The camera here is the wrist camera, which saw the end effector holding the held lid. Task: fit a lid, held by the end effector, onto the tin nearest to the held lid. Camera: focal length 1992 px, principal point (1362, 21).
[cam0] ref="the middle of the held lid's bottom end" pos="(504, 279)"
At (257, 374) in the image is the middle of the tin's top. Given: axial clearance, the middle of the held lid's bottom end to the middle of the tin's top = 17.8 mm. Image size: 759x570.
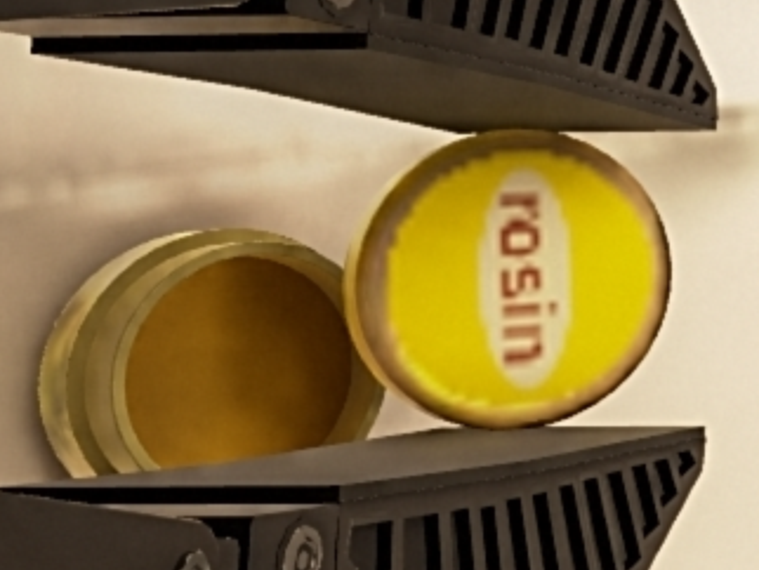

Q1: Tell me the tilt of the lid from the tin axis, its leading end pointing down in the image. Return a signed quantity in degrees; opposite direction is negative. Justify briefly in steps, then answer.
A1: Leading end at (504, 279)
10 mm back along its center line: (528, 277)
If it were straight, that would be at (557, 276)
The difference has a component of 0.9 px down in the image
At about 10.17 px/mm, that's 0.9 / 10.17 = 0.1 mm
Its rear end leans asin(0.1 / 10) = 1° that way, so its leading end points up in the image
Final answer: -1
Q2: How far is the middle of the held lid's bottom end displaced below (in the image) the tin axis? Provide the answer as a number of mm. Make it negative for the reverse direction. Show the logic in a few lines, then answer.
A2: Leading end at (504, 279), tin at (257, 374)
Gap along the axis ≈ 17.8 mm
Pushed straight on, it lands at (417, 283)
Its miss has a component of 86.7 px up in the image
Scale that way ≈ 9.67 px/mm
Offset = 86.7 / 9.67 = 9.0 mm
Final answer: -9.0
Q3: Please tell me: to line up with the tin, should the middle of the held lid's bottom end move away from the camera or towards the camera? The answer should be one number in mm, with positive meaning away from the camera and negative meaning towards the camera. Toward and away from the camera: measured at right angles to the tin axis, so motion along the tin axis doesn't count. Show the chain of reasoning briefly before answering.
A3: Leading end at (504, 279), tin at (257, 374)
Gap along the axis ≈ 17.8 mm
Pushed straight on, it lands at (417, 283)
Its miss has a component of 155.6 px away from the camera
Scale that way ≈ 9.72 px/mm
Offset = 155.6 / 9.72 = 16.0 mm
Final answer: -16.0
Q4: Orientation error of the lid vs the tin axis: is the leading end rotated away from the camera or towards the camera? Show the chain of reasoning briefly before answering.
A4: If it were straight, the lid would be seen about 29° from end-on
It's seen about 12° from end-on
Its rear end leans 29 - 12 = 17° towards the camera, so its leading end points away from the camera
Final answer: Away
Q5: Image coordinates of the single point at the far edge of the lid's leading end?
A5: (653, 277)
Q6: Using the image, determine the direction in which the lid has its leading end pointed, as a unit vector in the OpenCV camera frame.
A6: [-0.58, 0.12, 0.81]
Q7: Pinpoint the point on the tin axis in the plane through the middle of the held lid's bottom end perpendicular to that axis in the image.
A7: (342, 374)
